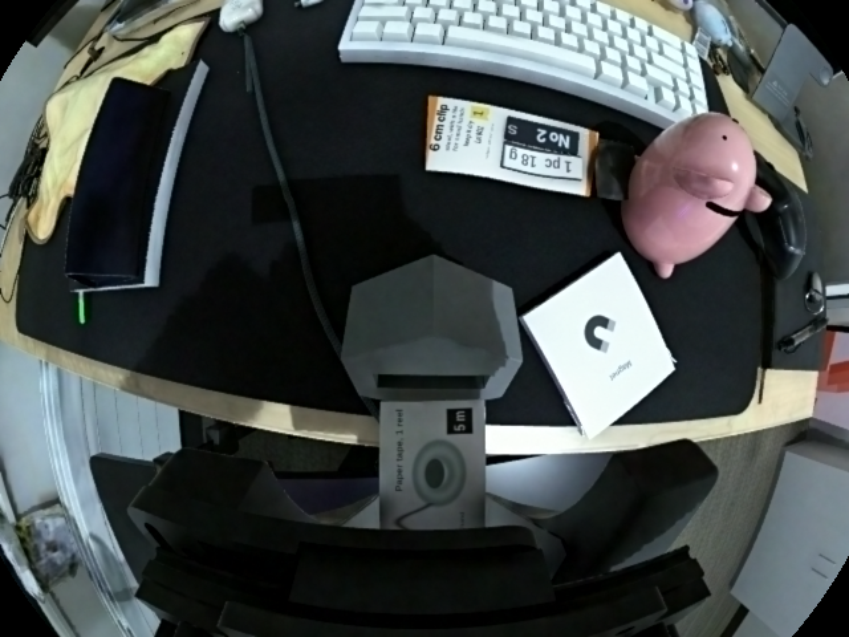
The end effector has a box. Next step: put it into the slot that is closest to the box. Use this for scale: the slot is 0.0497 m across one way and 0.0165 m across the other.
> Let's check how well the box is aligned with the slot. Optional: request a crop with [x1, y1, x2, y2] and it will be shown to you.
[320, 370, 530, 580]
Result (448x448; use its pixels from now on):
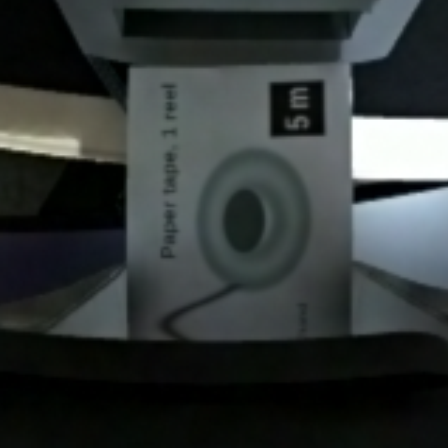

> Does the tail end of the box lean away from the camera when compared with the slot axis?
Yes

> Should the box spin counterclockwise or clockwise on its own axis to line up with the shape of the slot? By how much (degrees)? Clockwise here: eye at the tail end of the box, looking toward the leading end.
Clockwise, 2°

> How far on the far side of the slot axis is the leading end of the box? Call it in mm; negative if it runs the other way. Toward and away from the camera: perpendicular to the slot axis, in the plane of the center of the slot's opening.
19

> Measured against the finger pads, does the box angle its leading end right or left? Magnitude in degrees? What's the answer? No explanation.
0°
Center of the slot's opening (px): [236, 25]
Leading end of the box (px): [238, 67]
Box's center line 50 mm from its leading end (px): [240, 286]
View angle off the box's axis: 84°
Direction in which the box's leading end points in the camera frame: [0.00, -0.94, 0.34]
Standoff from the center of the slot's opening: 3 mm
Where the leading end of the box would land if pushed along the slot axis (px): [239, 56]
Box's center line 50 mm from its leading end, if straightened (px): [236, 290]
